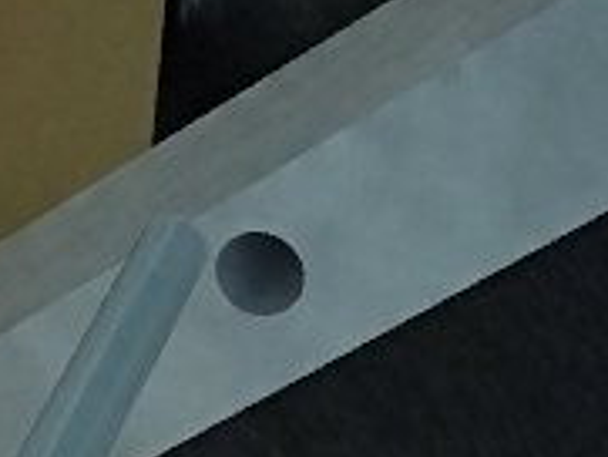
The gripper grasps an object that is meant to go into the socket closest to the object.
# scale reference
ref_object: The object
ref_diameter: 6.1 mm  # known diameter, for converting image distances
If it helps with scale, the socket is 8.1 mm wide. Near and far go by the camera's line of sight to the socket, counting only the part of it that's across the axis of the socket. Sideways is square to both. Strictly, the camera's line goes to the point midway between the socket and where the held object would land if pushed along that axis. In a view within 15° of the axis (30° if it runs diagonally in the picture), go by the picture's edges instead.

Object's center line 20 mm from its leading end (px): (117, 353)
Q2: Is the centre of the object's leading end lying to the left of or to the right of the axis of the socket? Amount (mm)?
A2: 7.6 mm left
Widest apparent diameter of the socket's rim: 91 px
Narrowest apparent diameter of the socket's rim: 81 px
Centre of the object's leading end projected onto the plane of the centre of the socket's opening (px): (194, 216)
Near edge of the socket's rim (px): (281, 238)
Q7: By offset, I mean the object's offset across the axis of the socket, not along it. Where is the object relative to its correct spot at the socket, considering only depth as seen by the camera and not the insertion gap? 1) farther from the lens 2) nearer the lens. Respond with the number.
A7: 2
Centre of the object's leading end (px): (174, 248)
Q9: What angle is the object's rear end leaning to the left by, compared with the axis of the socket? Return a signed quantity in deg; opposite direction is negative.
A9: -2
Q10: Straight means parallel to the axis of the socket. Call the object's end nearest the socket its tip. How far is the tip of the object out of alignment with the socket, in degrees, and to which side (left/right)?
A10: 2 degrees, left
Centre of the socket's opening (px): (259, 274)
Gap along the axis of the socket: 6.7 mm
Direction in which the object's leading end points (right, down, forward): [0.29, -0.57, 0.77]
